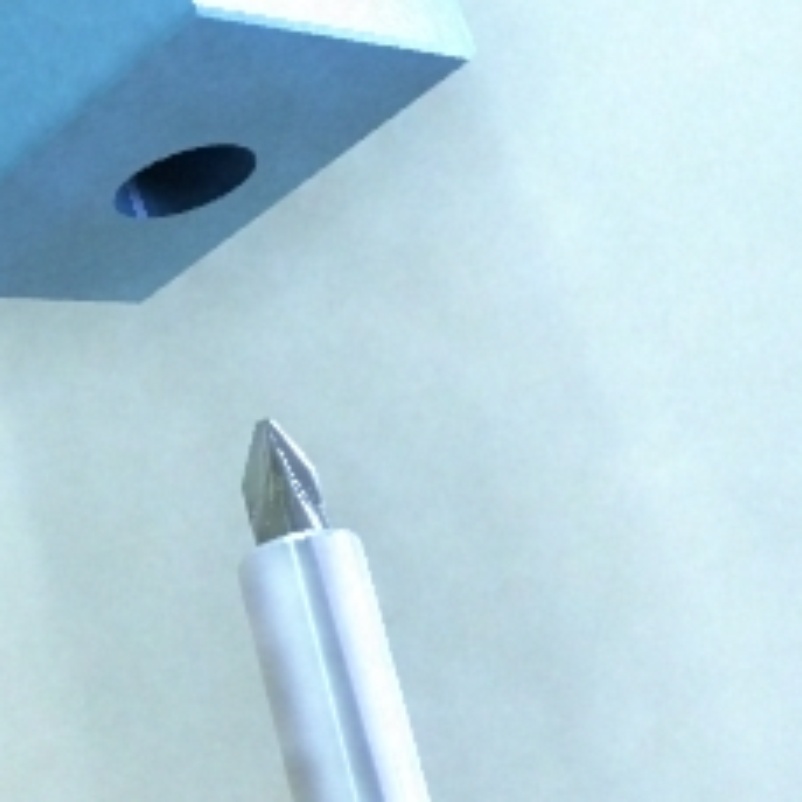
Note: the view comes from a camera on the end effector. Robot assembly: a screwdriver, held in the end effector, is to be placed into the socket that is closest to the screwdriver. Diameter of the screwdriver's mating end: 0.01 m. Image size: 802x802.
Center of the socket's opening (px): (185, 182)
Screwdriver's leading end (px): (263, 420)
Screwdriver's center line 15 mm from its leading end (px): (308, 598)
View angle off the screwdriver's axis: 71 deg
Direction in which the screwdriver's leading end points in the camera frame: [-0.22, -0.92, 0.31]
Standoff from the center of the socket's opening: 22.3 mm
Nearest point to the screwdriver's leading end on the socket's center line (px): (268, 426)
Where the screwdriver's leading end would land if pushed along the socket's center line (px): (179, 173)
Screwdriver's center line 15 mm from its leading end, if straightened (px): (322, 595)
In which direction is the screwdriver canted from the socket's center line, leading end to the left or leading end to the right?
Right
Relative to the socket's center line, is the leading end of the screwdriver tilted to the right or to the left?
Right
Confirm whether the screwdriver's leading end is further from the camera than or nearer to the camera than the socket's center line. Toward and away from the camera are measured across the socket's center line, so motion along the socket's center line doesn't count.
Nearer
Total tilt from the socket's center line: 5 deg
